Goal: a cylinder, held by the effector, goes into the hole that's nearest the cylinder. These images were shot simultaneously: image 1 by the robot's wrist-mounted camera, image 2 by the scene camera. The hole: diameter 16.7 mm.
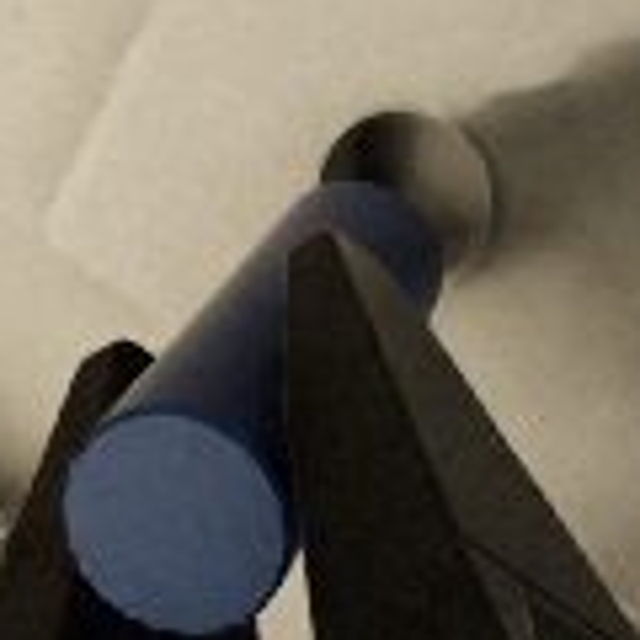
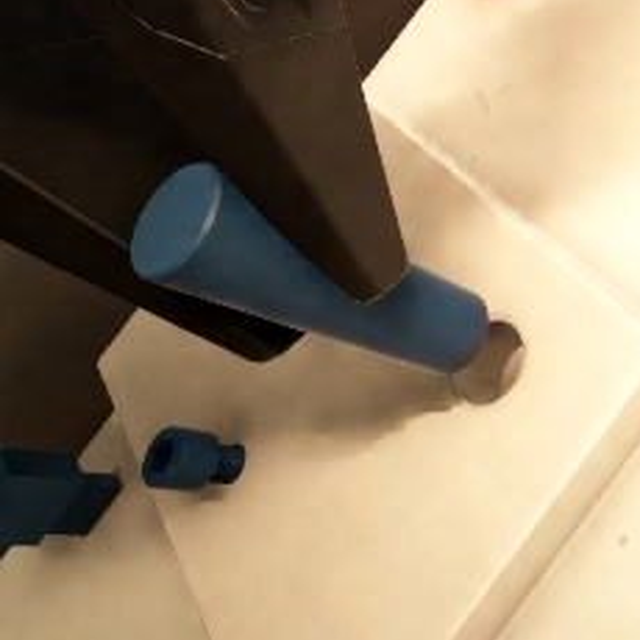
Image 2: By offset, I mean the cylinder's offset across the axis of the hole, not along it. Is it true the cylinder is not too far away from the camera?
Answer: Yes
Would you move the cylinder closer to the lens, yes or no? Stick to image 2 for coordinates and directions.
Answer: No
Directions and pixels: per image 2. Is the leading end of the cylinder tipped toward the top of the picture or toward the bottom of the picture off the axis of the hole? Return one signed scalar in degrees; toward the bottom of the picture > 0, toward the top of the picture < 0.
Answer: 1
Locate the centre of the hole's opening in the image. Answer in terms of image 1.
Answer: [404, 196]
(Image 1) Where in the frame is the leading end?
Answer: [357, 264]
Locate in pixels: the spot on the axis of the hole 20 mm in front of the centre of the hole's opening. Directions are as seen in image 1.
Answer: [355, 267]
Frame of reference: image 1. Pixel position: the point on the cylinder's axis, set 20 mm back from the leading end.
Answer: [296, 350]
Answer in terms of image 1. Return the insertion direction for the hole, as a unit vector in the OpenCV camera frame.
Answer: [0.23, -0.12, 0.97]
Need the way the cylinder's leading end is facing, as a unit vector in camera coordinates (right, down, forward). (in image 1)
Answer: [0.24, -0.13, 0.96]
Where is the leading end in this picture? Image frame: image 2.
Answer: [455, 332]
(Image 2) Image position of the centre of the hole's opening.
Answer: [488, 362]
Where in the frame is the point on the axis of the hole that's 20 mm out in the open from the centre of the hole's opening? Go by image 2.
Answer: [408, 333]
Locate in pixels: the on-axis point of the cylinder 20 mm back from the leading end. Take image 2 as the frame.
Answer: [364, 295]
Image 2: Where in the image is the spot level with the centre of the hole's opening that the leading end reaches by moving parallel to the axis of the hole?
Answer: [498, 349]
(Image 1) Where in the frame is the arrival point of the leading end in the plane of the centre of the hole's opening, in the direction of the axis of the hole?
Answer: [386, 223]
